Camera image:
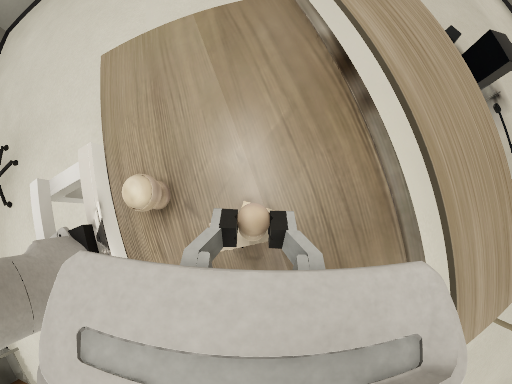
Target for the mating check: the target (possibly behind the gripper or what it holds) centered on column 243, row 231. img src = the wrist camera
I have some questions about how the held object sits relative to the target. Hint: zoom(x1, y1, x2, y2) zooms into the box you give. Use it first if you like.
zoom(180, 140, 340, 300)
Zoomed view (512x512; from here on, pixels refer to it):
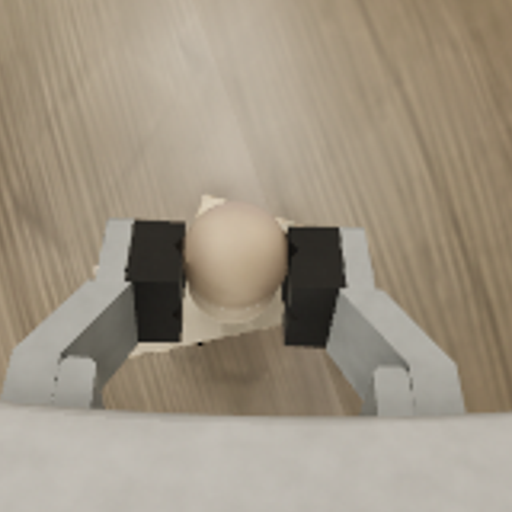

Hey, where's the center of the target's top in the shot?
(202, 292)

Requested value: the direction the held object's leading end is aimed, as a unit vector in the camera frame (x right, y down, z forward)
[-0.09, 0.22, 0.97]

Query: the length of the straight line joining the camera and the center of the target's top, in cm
21.3 cm

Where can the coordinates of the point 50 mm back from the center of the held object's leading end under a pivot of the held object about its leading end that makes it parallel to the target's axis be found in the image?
(211, 296)

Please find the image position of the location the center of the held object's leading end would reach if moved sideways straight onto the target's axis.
(192, 299)

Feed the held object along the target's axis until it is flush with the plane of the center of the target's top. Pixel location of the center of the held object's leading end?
(237, 273)

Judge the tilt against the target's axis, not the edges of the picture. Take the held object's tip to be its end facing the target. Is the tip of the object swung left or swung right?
It's swung left.

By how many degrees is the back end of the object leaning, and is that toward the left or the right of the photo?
8.8°, toward the right.

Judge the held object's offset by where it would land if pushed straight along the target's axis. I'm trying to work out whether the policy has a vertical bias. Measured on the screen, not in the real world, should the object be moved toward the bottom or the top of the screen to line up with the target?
Bottom

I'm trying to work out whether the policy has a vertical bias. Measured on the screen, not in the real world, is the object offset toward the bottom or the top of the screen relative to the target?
Top

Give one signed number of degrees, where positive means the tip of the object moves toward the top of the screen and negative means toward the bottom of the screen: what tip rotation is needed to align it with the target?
7.8
